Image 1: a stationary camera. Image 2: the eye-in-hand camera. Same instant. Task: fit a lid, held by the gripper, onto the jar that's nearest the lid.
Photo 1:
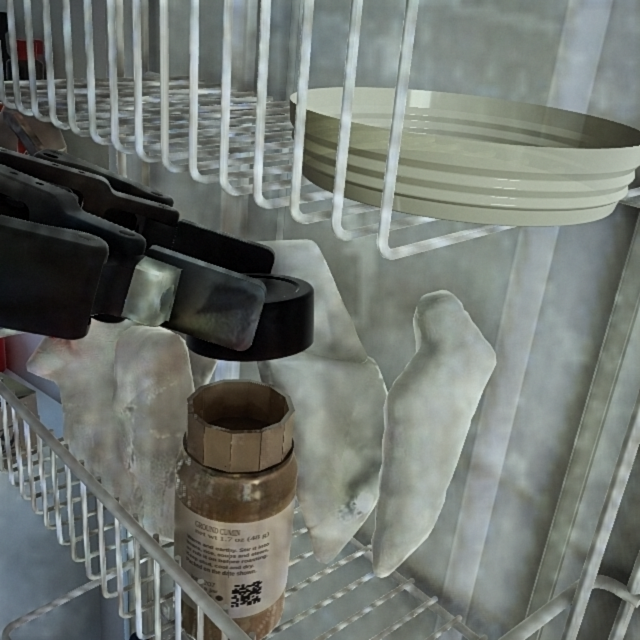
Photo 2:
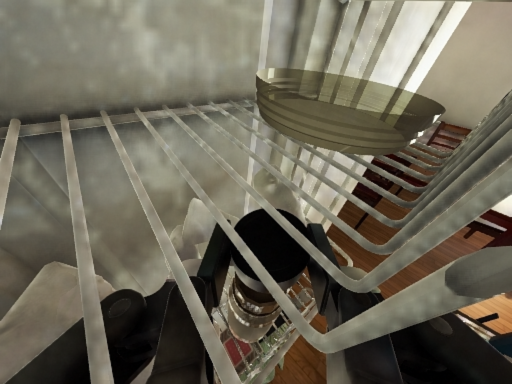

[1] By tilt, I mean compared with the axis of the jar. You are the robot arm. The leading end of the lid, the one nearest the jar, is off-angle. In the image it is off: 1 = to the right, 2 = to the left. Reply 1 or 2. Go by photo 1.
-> 1
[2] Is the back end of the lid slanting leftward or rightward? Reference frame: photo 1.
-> It slants leftward.
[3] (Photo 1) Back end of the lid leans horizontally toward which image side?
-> Left
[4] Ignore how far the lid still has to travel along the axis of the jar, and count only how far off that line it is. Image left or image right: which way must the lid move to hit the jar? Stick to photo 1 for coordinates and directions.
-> Image left
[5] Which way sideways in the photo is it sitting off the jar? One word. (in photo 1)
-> right
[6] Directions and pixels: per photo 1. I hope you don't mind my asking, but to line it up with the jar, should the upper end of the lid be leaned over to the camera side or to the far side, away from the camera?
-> Camera side
